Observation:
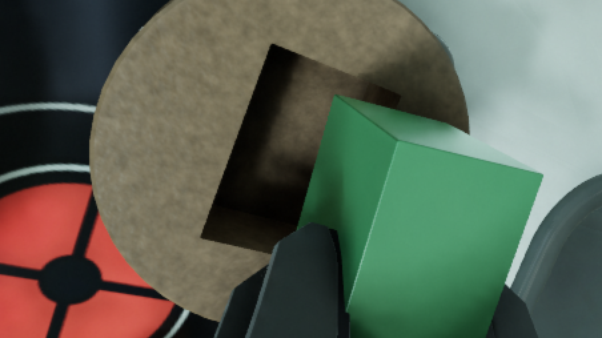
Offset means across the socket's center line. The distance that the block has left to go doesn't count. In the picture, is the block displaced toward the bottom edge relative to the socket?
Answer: Yes

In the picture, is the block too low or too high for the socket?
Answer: It's too low in the picture.

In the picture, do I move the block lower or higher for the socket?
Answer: Move it higher in the picture.

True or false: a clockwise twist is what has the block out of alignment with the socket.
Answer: False

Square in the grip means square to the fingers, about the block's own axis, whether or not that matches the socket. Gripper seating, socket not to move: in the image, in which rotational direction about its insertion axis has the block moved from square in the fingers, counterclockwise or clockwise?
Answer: Counterclockwise

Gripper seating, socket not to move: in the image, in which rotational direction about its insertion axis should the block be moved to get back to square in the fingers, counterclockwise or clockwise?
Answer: Clockwise

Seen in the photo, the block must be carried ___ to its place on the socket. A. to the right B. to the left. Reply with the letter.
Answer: B

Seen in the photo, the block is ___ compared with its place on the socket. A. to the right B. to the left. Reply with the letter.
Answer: A
